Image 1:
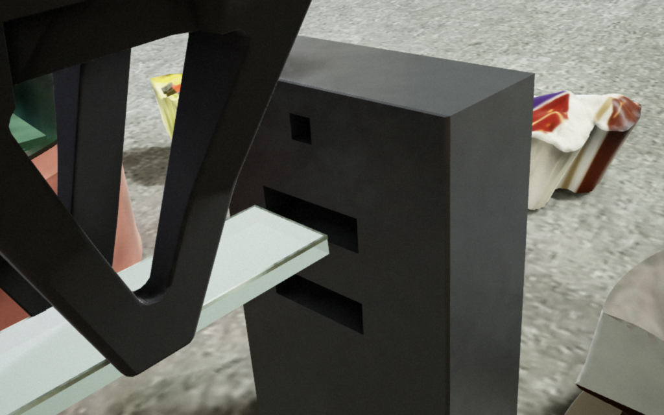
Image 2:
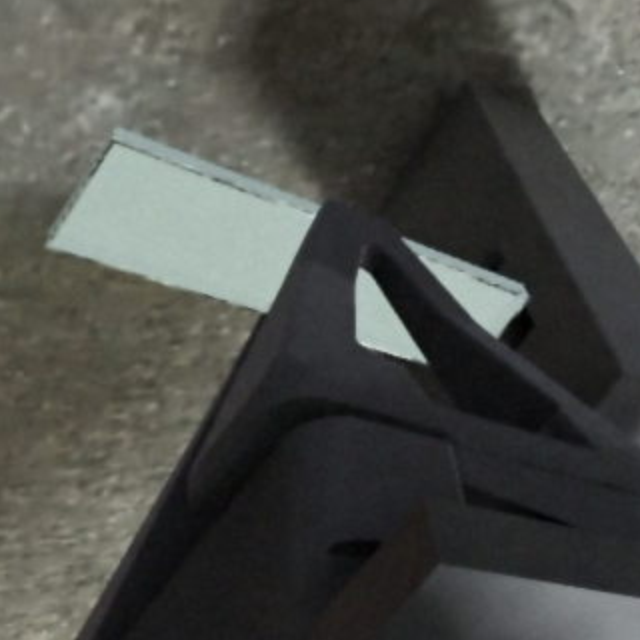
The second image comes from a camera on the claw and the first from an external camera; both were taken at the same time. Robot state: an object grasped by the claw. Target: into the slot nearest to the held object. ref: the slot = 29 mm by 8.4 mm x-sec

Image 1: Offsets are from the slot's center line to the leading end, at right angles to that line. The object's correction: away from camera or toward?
Toward the camera.
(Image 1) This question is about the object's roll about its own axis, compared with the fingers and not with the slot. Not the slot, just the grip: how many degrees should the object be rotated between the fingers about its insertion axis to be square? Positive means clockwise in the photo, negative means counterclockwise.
2.2°
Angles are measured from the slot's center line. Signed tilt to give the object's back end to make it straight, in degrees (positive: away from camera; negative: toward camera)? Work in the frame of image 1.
-4.0°
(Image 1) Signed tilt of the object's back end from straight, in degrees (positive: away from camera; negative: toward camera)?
+4.0°
